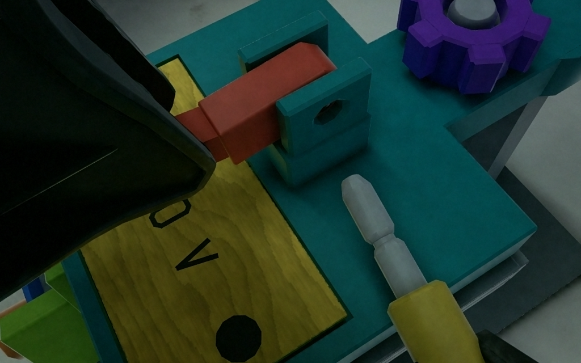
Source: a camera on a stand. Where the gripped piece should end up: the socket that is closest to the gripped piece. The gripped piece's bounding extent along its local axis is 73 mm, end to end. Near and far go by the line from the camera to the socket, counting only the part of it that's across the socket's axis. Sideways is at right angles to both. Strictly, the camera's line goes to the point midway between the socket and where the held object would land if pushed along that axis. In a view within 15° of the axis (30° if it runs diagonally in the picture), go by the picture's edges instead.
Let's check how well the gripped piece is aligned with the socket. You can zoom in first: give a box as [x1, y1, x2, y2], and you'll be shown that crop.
[260, 30, 510, 280]
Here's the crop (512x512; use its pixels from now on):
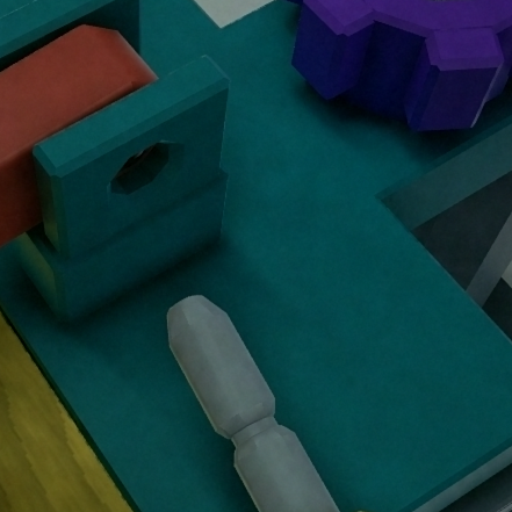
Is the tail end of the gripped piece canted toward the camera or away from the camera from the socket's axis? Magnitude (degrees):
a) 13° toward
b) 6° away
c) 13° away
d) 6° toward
b
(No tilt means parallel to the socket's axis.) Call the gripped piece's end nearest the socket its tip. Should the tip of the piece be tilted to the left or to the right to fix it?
The tip should be tilted to the left.
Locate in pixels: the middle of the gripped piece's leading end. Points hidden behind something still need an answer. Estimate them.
(183,304)
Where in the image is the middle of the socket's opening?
(145,175)
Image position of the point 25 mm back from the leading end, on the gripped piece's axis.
(278,475)
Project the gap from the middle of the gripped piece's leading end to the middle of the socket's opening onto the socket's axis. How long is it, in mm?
18.9 mm
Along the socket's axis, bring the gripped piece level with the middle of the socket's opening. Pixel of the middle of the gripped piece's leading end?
(108,202)
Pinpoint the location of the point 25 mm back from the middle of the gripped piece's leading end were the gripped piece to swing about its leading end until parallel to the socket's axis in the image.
(298,459)
